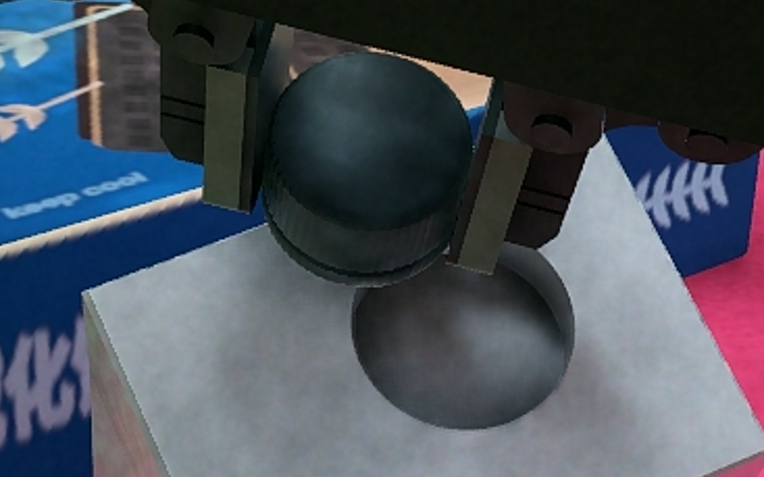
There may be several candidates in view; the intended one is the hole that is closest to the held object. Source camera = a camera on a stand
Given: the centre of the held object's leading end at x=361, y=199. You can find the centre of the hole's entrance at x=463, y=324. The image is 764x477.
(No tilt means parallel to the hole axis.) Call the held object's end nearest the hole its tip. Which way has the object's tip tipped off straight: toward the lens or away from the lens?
Toward the lens, by 3°.
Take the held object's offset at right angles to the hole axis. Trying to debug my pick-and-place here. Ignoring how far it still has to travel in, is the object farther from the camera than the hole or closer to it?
Farther
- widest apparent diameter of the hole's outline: 225 px
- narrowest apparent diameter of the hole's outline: 206 px
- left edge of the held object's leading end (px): x=262, y=178
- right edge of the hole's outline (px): x=575, y=347
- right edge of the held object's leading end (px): x=461, y=220
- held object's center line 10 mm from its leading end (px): x=368, y=164
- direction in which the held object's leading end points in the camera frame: [-0.12, 0.43, 0.89]
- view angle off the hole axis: 24°
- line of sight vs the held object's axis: 29°
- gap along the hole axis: 11 mm
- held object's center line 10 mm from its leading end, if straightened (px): x=366, y=167
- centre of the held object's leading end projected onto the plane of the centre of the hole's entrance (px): x=356, y=232
